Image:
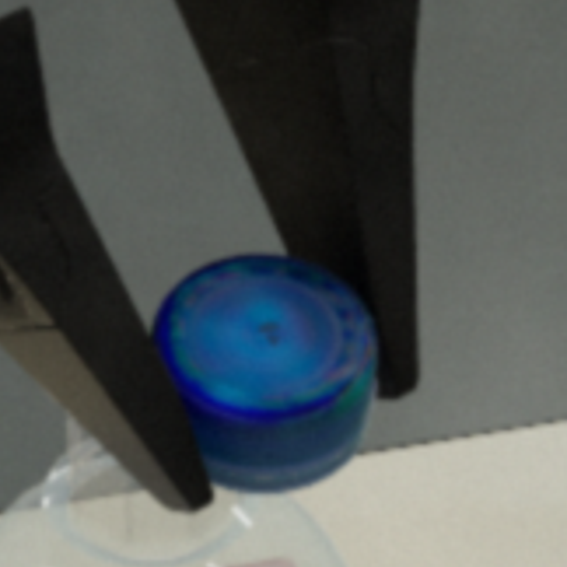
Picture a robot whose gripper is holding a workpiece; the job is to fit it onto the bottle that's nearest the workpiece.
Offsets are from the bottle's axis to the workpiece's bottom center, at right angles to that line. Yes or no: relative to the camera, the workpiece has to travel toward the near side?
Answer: No
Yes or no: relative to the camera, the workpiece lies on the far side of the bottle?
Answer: No
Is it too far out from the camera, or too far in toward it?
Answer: Too far in toward the camera, 3.6 mm.
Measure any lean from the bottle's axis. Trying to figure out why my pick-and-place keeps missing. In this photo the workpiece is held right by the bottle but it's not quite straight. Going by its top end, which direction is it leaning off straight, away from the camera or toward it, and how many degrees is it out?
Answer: Toward the camera, 14°
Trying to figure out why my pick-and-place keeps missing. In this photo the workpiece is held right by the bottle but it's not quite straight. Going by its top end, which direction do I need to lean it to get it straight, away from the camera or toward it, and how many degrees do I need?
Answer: Away from the camera, 14°
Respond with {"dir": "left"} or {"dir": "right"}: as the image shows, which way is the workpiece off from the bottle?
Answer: {"dir": "right"}
